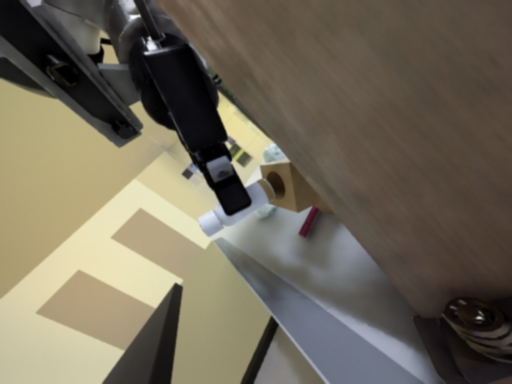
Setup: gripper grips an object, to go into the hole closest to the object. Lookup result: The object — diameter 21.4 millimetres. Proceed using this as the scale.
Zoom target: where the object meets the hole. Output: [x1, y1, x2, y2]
[190, 120, 320, 250]
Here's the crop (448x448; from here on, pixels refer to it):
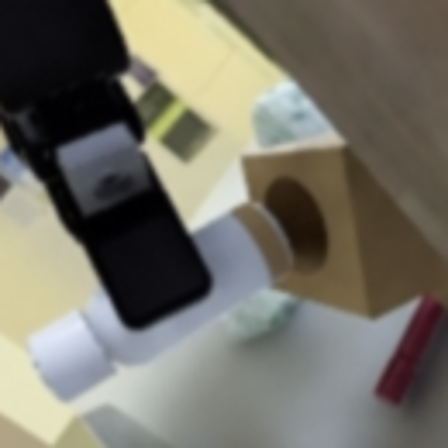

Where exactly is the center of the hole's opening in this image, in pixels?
(293, 227)

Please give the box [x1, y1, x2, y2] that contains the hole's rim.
[263, 176, 327, 276]

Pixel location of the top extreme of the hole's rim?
(276, 178)

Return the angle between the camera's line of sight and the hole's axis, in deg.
57

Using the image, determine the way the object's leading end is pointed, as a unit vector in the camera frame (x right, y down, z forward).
[0.84, -0.50, 0.23]

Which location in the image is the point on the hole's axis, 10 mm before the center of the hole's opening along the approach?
(261, 238)

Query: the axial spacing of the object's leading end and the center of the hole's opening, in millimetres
7.0

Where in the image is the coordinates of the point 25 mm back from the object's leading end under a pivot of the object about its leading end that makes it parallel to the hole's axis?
(184, 265)

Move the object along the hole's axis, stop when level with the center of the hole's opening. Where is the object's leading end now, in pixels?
(293, 227)

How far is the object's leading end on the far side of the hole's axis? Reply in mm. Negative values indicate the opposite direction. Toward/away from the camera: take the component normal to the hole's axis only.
0.2

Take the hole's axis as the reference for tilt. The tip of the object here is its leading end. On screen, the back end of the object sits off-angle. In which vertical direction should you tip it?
Up

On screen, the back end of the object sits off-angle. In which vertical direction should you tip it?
Up

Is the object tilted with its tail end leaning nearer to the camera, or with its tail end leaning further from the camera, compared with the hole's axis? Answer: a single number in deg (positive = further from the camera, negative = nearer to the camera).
12

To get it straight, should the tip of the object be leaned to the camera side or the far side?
Lean it 12° to the far side.

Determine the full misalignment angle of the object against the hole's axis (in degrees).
17
